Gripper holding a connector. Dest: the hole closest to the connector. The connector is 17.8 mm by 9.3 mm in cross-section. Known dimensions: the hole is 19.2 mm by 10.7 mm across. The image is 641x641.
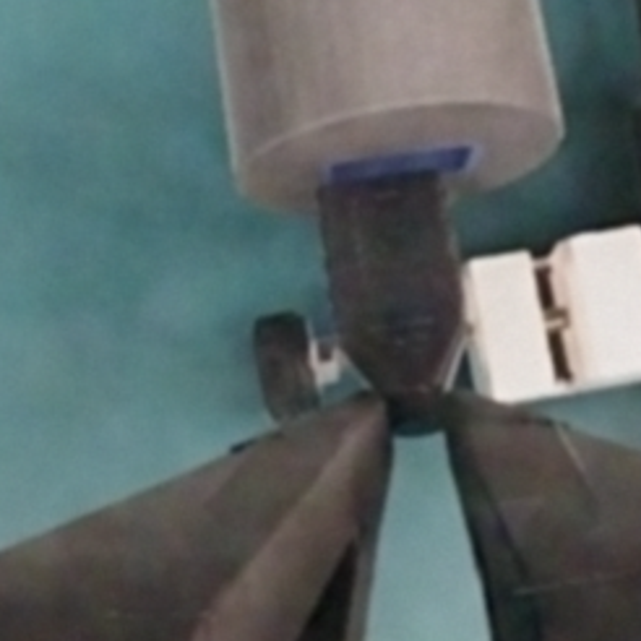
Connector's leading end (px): (378, 189)
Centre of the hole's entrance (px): (401, 166)
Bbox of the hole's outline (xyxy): [330, 143, 474, 188]
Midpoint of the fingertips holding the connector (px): (415, 416)
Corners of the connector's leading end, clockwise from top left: (312, 182), (440, 164), (439, 196), (318, 214)
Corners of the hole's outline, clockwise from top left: (330, 163), (474, 143), (466, 169), (332, 188)
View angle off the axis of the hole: 72 degrees
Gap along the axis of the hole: 1.4 mm
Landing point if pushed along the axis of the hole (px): (376, 179)
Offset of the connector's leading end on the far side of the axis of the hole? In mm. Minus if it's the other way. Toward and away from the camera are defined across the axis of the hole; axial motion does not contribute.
3.9
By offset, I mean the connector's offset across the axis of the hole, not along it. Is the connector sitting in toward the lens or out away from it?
out
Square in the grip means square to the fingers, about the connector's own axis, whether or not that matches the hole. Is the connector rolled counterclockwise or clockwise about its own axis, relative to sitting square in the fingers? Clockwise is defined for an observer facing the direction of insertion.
Clockwise
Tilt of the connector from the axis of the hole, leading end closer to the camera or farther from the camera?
Farther
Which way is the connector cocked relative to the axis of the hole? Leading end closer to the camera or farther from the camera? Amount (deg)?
Farther, 11 degrees
